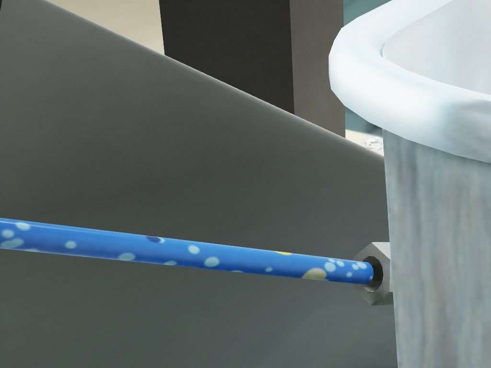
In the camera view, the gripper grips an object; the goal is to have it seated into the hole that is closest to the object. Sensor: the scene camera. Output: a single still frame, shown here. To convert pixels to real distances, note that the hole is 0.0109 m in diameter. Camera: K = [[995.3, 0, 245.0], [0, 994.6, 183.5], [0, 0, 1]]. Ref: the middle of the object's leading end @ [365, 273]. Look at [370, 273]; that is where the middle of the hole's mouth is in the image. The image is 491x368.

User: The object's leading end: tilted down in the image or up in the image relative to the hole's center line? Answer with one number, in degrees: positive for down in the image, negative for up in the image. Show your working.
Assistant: Leading end at [365, 273]
50 mm back along its center line: [240, 259]
If it were straight, that would be at [230, 275]
The difference has a component of 15.5 px up in the image
At about 3.67 px/mm, that's 15.5 / 3.67 = 4.2 mm
Its back end leans asin(4.2 / 50) = 5° that way, so its leading end points down in the image
Answer: 5
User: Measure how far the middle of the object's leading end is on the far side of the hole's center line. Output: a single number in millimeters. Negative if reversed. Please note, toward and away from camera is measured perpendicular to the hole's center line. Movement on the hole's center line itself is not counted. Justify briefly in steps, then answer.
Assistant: Leading end at [365, 273], hole at [370, 273]
Gap along the axis ≈ 2.1 mm
Pushed straight in, it lands at [370, 273]
Its miss has a component of 0.4 px away from the camera
Scale that way ≈ 2.25 px/mm
Offset = 0.4 / 2.25 = 0.2 mm
Answer: 0.2
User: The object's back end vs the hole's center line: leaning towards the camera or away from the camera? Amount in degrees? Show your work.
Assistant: If it were straight, the object would be seen about 47° from end-on
It's seen about 43° from end-on
Its back end leans 47 - 43 = 4° towards the camera, so its leading end points away from the camera
Answer: 4° towards
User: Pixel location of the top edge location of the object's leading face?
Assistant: [365, 261]
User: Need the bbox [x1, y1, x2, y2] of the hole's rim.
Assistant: [358, 256, 383, 291]
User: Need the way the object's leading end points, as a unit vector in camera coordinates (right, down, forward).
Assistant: [0.76, 0.13, 0.64]
